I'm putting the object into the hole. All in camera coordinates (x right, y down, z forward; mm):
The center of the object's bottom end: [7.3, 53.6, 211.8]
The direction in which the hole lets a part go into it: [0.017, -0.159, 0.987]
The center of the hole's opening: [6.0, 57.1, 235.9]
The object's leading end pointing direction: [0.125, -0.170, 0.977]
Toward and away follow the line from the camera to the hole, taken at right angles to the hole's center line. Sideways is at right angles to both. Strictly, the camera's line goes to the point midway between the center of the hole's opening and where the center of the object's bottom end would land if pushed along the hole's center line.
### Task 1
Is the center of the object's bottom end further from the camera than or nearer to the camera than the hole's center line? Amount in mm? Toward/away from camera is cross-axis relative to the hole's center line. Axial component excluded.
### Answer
Nearer, 7.2 mm
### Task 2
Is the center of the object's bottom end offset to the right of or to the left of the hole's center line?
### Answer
Right
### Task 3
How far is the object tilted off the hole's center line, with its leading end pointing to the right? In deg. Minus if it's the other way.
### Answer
6
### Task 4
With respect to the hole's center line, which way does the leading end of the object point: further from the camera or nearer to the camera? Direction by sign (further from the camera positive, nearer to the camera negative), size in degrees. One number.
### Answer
0
